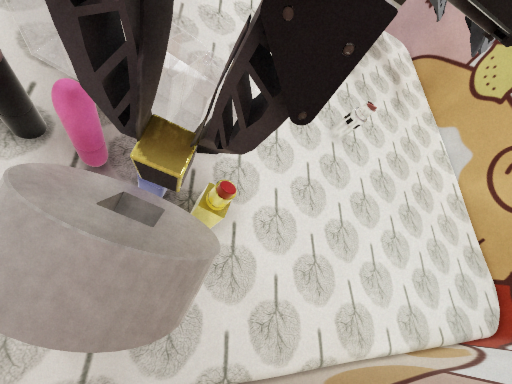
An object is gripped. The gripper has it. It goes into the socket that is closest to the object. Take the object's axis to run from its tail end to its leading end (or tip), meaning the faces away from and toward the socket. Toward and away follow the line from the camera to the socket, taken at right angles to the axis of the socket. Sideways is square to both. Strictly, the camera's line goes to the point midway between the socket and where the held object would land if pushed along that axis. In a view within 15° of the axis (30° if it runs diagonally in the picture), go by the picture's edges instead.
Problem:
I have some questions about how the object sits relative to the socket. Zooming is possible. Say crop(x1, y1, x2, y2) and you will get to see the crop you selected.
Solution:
crop(40, 140, 190, 290)
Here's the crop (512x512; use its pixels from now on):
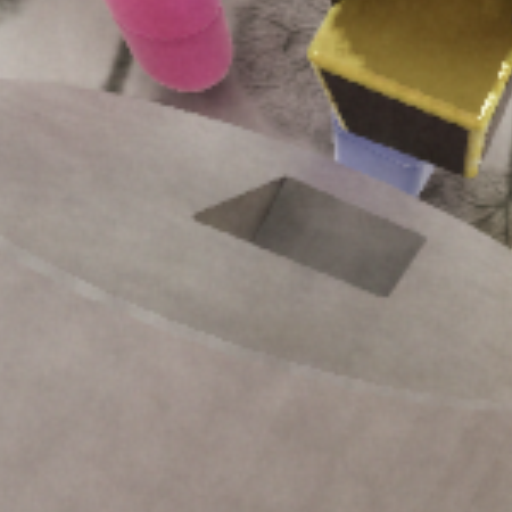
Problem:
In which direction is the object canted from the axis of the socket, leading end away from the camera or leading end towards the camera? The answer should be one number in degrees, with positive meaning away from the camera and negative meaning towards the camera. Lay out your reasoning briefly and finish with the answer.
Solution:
If it were straight, the object would be seen about 82° from end-on
It's seen about 101° from end-on
Its tail end leans 101 - 82 = 19° away from the camera, so its leading end points towards the camera
=> -19
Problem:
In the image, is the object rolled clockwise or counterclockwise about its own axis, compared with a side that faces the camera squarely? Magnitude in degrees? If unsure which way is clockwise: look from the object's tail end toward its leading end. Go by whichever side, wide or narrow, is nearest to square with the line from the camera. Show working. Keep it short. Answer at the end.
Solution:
Across its leading end, its midline runs from (321, 98) to (477, 160)
Square to the camera, that would run from (321, 95) to (476, 162)
So it's rolled about 8° clockwise
=> clockwise, 8°
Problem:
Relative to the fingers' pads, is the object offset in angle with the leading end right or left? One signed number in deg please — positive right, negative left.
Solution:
-2
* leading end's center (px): (401, 130)
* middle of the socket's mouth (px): (330, 229)
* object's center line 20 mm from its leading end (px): (462, 6)
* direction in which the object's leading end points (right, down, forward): [-0.31, 0.91, -0.29]
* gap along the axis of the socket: 16.3 mm
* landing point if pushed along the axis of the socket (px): (346, 236)
